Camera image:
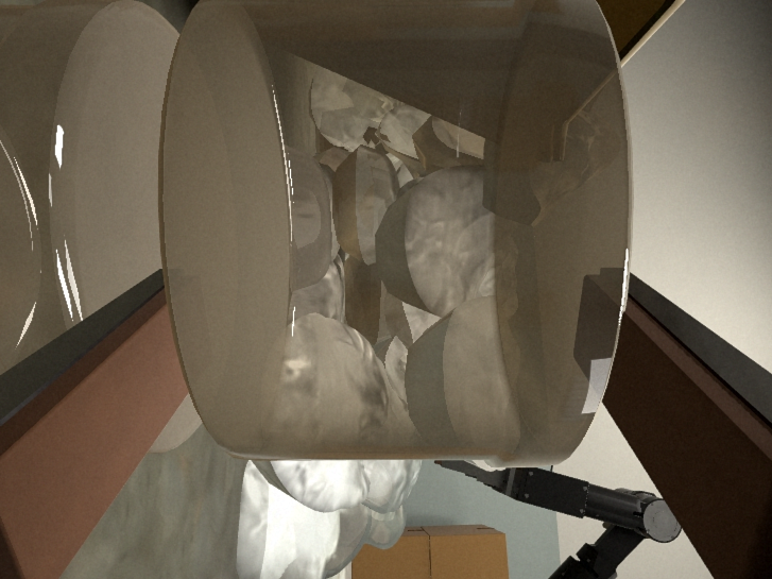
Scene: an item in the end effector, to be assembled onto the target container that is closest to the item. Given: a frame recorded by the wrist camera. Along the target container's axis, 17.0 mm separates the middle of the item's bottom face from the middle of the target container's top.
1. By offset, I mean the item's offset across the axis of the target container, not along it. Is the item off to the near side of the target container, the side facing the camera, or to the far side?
near

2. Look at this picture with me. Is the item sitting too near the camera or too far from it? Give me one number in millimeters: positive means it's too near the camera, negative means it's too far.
+10.0 mm

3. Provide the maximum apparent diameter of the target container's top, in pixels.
446

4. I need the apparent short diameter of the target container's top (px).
176

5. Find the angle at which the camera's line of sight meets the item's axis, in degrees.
75

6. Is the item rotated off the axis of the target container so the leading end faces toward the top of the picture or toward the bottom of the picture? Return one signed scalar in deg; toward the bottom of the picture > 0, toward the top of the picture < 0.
0

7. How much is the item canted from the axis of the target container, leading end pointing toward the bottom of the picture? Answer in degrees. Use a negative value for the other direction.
0

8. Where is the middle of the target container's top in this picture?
(184, 238)

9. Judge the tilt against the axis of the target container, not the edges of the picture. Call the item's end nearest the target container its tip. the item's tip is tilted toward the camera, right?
no

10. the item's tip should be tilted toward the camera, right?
yes

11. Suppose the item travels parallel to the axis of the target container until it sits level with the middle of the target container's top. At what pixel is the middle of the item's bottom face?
(167, 238)

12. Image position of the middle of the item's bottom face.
(249, 238)

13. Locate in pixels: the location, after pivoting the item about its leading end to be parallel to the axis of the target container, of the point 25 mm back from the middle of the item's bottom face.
(367, 238)

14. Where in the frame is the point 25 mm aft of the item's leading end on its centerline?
(367, 237)
